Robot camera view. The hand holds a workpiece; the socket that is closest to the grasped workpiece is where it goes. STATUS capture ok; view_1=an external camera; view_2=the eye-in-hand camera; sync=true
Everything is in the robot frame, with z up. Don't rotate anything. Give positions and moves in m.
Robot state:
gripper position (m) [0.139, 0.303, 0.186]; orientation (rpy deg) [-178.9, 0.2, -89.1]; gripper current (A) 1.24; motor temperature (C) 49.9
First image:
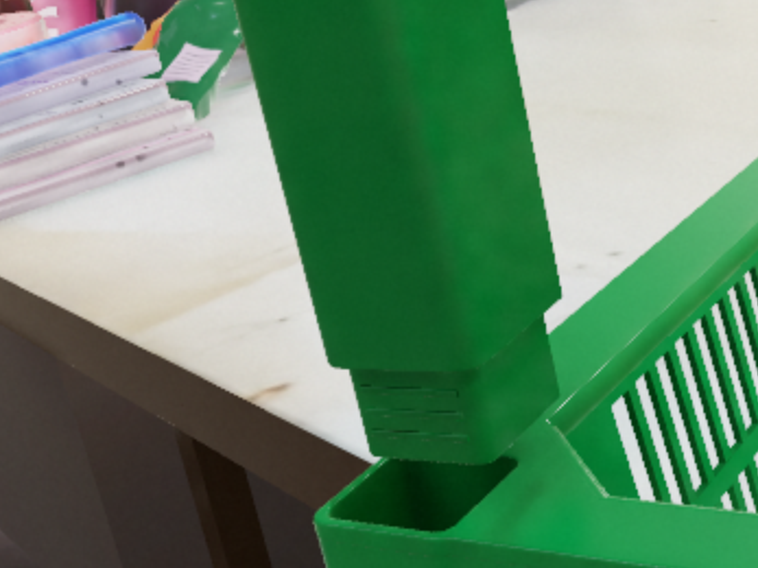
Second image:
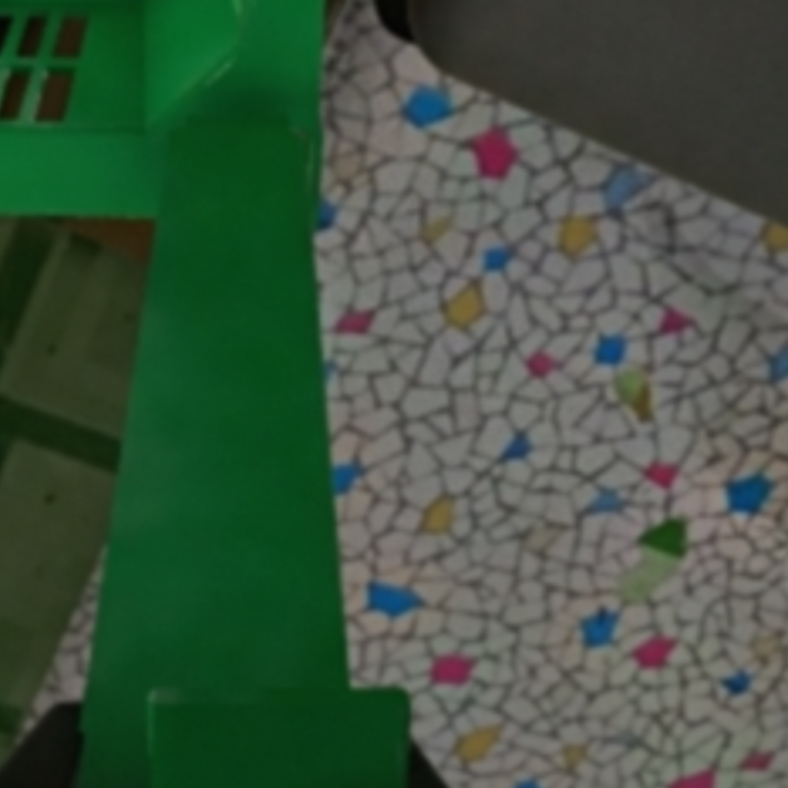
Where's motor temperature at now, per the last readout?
49.9 C
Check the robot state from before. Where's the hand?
[0.139, 0.303, 0.186]
